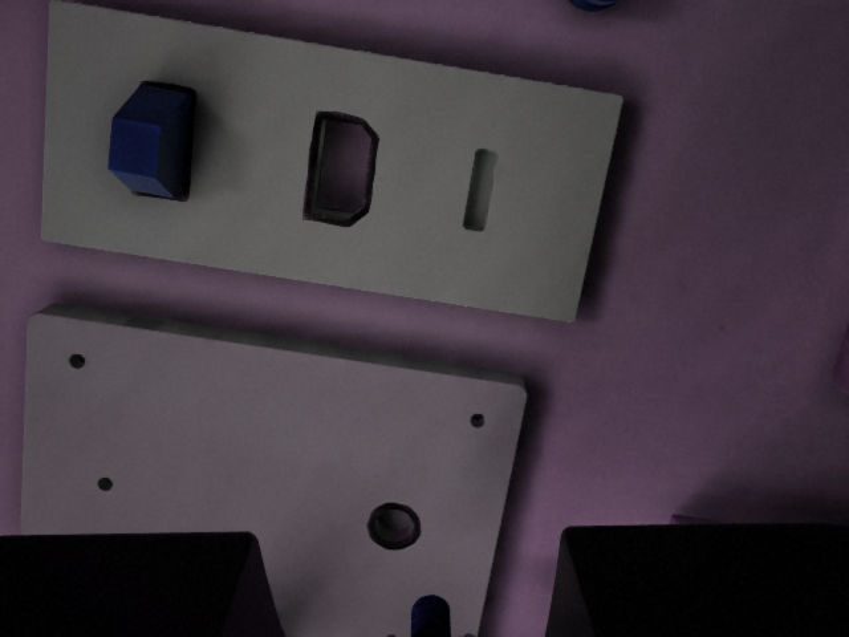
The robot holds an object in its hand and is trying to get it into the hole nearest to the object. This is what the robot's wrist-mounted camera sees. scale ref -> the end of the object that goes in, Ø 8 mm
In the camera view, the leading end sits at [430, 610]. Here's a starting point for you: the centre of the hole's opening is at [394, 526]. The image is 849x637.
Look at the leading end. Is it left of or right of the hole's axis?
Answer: Right

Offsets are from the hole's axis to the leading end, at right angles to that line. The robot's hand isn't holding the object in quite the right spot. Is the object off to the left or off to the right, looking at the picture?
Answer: It's off to the right.

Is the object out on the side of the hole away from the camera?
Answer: Yes

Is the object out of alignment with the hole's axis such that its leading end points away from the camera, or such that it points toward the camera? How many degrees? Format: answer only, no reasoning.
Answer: Away, 0.1°

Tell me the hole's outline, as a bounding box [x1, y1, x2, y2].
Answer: [374, 509, 413, 543]

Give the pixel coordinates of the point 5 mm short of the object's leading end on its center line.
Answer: [430, 625]

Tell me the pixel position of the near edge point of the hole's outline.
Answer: [394, 509]

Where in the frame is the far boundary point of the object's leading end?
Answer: [430, 627]

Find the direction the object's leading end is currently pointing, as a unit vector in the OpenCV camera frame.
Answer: [0.01, -0.27, 0.96]

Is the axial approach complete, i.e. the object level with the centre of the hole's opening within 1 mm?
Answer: No

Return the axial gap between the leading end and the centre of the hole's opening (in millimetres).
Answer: 24 mm

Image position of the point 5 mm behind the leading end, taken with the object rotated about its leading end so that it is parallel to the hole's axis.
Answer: [431, 625]

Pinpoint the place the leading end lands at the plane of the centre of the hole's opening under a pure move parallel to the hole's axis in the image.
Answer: [429, 547]

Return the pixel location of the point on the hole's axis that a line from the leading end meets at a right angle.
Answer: [390, 587]
